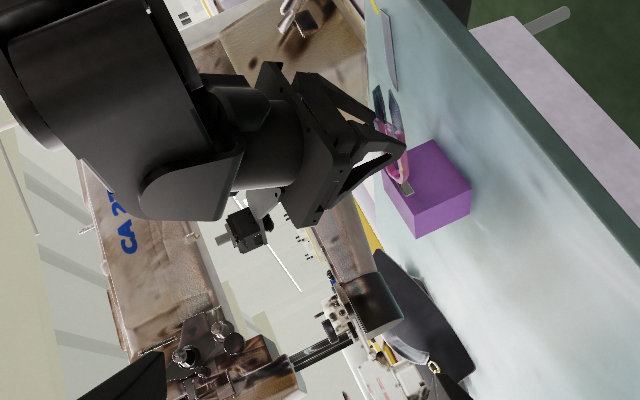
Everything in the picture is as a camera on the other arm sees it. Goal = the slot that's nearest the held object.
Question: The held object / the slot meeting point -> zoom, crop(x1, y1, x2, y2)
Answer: crop(340, 110, 460, 230)
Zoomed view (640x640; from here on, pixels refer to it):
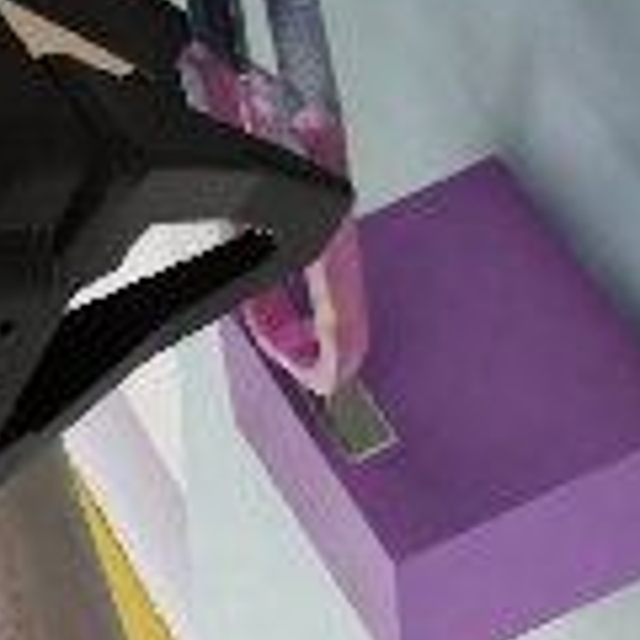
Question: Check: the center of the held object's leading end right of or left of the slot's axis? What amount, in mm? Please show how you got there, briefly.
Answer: Leading end at (307, 362), slot at (331, 388)
Gap along the axis ≈ 10.4 mm
Pushed straight in, it lands at (312, 398)
Its miss has a component of 20.1 px left
Scale that way ≈ 6.06 px/mm
Offset = 20.1 / 6.06 = 3.3 mm
Answer: Left, 3.3 mm
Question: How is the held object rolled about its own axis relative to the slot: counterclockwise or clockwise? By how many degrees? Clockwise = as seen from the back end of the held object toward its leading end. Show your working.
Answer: Across its leading end, its midline runs from (291, 375) to (323, 349)
Matched to the slot, that would run from (288, 371) to (326, 353)
So it's rolled about 16° counterclockwise
Answer: Counterclockwise, 16 degrees
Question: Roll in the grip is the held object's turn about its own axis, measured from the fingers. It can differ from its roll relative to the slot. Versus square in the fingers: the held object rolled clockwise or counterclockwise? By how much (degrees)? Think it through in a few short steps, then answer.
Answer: Across its leading end, its midline runs from (291, 375) to (323, 349)
Square in the fingers, that would run from (289, 372) to (325, 351)
So it's rolled about 12° counterclockwise
Answer: Counterclockwise, 12 degrees
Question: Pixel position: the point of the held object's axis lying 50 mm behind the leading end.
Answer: (272, 162)
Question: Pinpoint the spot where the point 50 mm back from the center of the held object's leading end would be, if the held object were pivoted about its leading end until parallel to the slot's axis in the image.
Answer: (282, 163)
